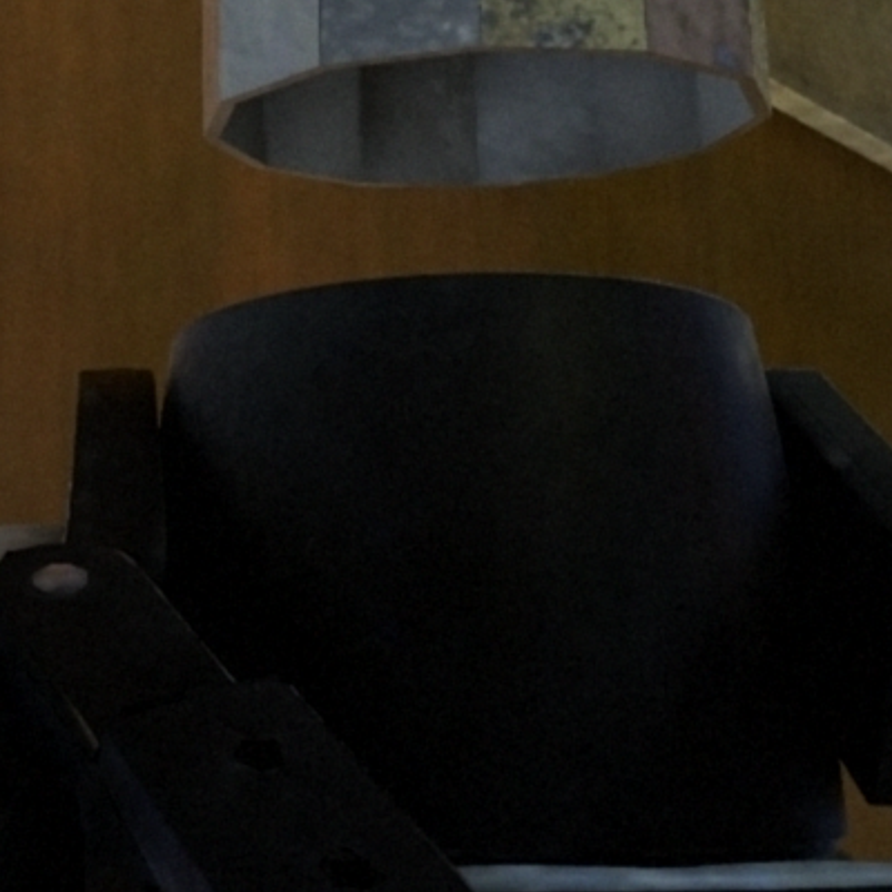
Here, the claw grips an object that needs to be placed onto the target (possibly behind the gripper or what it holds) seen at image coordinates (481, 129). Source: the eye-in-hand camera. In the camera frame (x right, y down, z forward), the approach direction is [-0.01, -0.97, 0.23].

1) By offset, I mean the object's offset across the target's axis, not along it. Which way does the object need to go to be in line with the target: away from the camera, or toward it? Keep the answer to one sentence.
It needs to go toward the camera.
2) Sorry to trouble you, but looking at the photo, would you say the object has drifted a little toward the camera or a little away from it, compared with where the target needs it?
away
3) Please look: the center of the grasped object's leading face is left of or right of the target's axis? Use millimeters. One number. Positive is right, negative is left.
-3.3
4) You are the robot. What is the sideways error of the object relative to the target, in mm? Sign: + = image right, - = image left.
-3.3 mm
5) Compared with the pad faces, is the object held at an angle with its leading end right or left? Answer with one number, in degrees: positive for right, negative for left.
0
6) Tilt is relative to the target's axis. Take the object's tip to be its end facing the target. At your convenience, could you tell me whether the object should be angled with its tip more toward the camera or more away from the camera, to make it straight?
Toward
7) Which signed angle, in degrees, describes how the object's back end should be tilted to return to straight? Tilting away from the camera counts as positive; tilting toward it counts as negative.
+3°
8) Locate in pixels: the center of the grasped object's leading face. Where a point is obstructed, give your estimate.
(454, 334)
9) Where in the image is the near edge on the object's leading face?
(447, 269)
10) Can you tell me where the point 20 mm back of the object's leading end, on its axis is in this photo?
(466, 561)
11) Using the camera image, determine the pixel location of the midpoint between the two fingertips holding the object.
(431, 455)
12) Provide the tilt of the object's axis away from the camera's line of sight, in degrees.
79°
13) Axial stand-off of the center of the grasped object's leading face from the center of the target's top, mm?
17.9 mm
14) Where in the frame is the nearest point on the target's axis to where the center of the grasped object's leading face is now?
(491, 327)
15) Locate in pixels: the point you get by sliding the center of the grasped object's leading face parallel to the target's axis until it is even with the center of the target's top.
(445, 141)
